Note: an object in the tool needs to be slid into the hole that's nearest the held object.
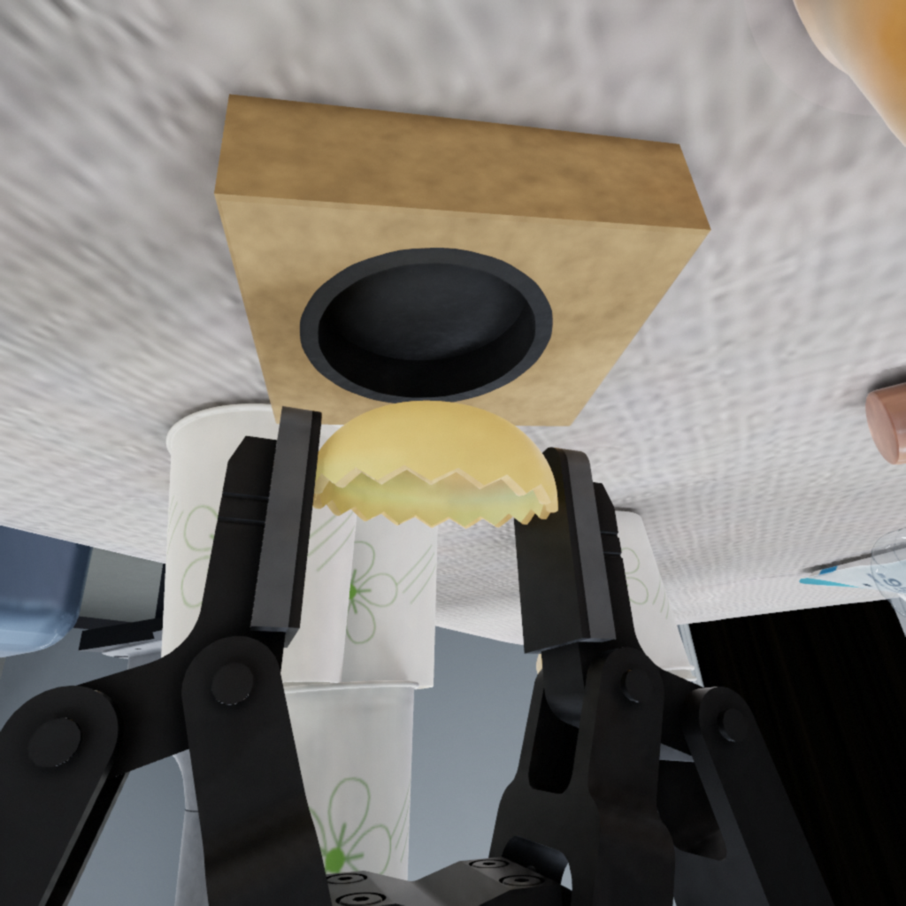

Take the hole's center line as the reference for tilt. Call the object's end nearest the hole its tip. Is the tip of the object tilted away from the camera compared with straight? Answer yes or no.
no

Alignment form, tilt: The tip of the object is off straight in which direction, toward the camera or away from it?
The tip is off straight by 9.2° toward the camera.

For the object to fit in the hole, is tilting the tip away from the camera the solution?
Yes

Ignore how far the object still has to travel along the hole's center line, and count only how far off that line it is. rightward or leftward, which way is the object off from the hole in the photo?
rightward

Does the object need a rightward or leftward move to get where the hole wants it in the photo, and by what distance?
Leftward, 0.7 mm

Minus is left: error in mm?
0.7 mm

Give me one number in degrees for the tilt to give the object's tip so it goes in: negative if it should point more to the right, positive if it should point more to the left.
+6.8°
